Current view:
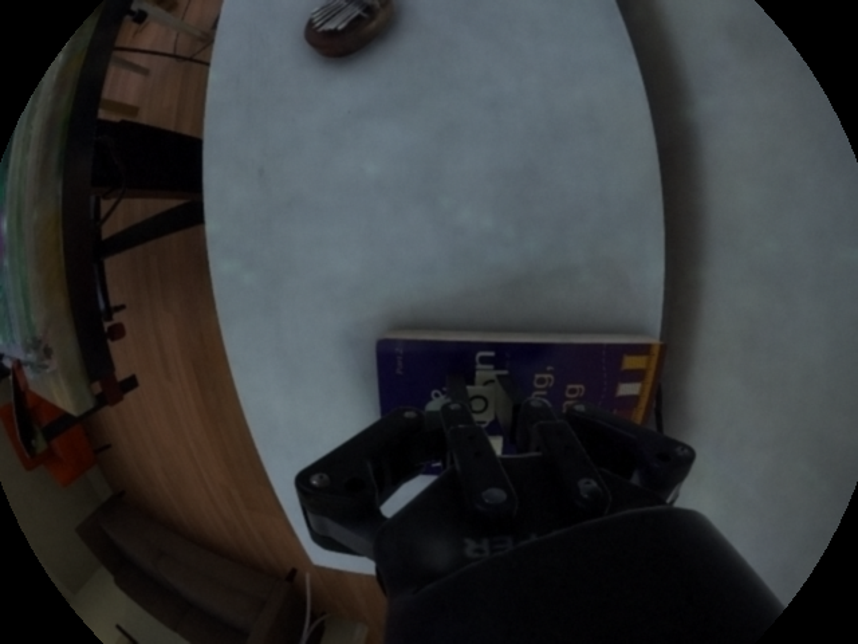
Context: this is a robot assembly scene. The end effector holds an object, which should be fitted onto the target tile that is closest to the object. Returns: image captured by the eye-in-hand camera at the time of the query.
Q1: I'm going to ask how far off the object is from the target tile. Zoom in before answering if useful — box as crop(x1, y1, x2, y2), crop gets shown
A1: crop(420, 320, 560, 460)
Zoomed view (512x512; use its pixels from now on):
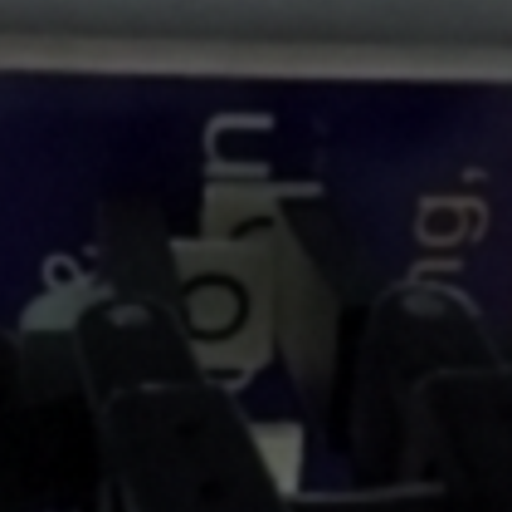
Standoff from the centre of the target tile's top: 12.1 mm
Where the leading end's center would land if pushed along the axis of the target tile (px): [204, 265]
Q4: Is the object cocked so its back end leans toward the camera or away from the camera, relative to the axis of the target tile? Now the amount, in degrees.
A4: Toward, 15°
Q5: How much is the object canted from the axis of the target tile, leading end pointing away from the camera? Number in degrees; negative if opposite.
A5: 15
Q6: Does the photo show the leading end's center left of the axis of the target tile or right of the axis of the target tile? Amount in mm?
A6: Left, 9.7 mm
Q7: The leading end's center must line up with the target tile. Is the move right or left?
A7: Right
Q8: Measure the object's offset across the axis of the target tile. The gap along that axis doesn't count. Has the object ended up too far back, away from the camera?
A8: Yes
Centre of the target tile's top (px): [262, 246]
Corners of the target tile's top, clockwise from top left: [206, 189], [327, 192], [316, 299], [199, 297]
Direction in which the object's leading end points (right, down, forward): [-0.01, 0.03, 1.00]
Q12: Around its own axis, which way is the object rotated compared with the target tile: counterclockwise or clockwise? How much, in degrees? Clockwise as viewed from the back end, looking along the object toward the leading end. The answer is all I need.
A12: 0°
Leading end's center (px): [207, 301]
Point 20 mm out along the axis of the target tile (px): [273, 307]
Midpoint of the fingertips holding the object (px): [210, 258]
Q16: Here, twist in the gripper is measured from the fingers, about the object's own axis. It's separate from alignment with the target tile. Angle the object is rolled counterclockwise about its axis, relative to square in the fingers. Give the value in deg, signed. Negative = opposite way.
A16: 0
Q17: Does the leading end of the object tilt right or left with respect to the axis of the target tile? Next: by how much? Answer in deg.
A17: Left, 9°
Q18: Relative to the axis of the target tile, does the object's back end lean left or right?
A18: Right
